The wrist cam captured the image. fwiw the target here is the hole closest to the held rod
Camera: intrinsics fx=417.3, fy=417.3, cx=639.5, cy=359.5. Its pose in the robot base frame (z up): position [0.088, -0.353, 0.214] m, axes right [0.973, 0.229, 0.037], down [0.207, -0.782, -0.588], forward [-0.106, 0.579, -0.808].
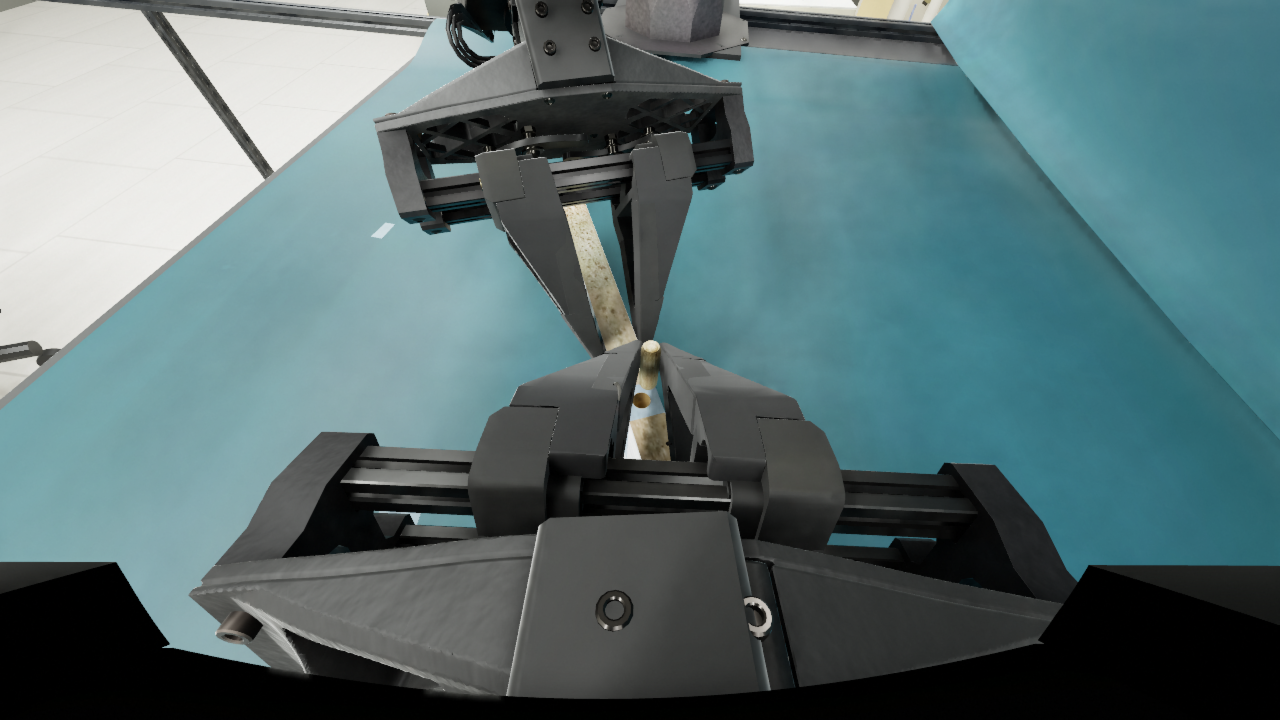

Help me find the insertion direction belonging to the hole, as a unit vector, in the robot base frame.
[0.00, 0.00, -1.00]
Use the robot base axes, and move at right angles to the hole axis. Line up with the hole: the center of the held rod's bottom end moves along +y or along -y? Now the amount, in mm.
-y, 5.4 mm
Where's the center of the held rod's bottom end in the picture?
[647, 384]
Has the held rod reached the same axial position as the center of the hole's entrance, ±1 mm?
No
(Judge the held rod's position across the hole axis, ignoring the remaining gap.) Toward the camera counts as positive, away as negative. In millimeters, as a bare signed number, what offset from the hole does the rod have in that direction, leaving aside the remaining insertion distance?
-5.1
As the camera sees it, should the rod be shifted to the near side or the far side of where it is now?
the near side
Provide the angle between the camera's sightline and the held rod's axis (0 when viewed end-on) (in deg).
37 degrees
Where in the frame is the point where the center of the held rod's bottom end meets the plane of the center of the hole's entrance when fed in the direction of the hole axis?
[647, 390]
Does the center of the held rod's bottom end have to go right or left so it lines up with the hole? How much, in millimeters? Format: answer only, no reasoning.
Left, 2.1 mm
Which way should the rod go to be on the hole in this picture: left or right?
left
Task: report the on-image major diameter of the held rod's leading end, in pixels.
18 px
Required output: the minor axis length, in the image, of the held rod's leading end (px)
14 px
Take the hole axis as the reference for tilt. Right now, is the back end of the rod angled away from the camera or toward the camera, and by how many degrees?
Away from the camera, 4 degrees
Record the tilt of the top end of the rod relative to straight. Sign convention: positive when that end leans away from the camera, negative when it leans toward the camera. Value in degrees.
4°
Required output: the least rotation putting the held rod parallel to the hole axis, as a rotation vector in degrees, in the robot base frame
[4, 0, 0]
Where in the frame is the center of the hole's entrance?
[641, 400]
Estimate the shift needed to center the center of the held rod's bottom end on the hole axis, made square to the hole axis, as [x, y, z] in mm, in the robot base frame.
[-1.3, -5.4, 0.0]
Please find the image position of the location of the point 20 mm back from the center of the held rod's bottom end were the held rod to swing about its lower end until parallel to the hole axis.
[650, 356]
